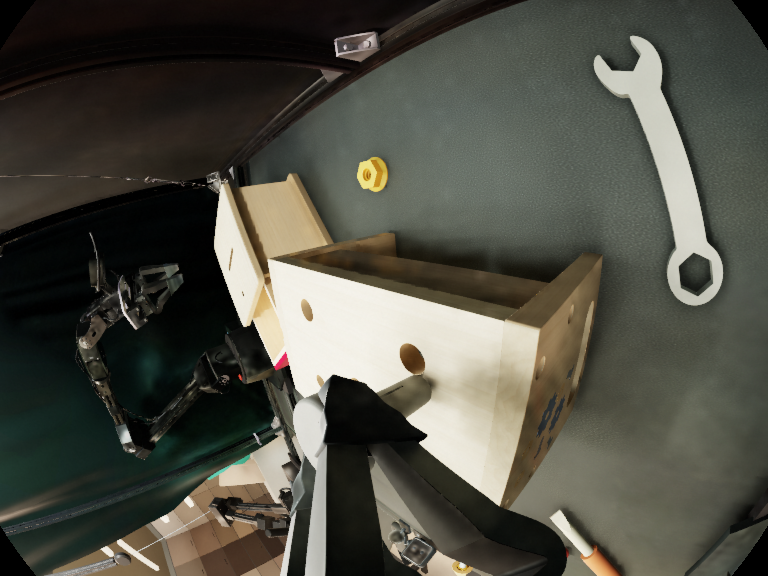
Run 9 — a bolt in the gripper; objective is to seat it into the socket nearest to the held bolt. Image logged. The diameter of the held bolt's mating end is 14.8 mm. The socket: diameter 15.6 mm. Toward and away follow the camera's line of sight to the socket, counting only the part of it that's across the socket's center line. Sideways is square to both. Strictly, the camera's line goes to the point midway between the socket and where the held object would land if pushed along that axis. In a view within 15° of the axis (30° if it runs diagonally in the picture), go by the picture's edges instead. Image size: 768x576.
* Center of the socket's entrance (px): [411, 359]
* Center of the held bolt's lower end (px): [418, 389]
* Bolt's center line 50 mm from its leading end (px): [330, 439]
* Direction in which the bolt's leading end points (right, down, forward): [0.68, -0.13, 0.72]
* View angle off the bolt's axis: 45°
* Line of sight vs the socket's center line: 52°
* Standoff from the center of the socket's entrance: 3.1 mm
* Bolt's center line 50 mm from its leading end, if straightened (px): [326, 448]
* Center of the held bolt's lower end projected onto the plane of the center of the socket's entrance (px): [423, 386]
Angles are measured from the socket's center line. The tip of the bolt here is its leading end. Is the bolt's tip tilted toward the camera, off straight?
No.
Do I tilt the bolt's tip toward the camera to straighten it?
Yes.
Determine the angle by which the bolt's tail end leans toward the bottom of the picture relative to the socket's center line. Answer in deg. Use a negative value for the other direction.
-3
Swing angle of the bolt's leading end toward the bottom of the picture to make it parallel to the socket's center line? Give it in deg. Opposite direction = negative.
-3
